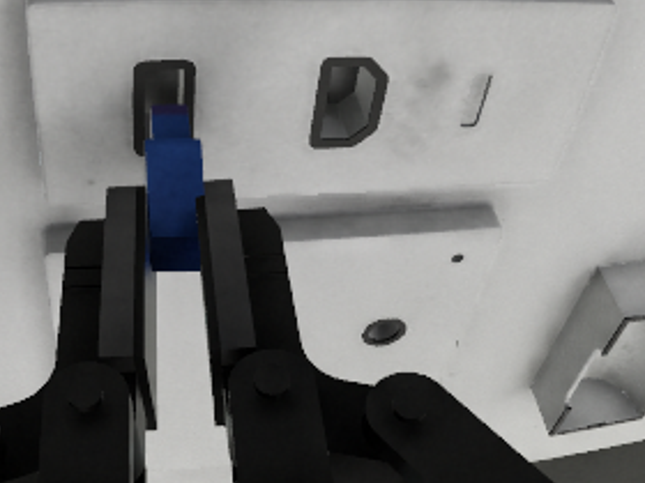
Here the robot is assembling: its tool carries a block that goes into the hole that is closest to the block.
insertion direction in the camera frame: [-0.11, -0.66, 0.74]
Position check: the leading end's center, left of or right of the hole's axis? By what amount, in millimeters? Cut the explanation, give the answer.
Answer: right, 0.1 mm
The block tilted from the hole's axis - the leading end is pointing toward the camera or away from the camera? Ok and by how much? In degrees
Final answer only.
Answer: toward, 4 deg
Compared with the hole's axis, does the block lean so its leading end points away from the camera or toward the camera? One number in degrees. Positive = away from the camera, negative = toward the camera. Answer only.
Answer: -4
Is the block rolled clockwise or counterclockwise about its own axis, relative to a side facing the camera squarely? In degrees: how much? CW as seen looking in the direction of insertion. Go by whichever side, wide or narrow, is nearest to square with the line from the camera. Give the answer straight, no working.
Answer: clockwise, 5 deg
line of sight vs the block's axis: 46 deg
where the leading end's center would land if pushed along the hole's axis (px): [164, 110]
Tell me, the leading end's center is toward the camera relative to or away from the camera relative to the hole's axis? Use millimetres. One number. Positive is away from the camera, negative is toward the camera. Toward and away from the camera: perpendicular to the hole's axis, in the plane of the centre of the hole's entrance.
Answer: -0.1
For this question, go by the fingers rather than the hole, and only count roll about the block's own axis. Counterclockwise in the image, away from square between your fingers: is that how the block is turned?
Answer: No
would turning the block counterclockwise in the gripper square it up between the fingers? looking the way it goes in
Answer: yes
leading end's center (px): [167, 138]
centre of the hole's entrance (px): [163, 110]
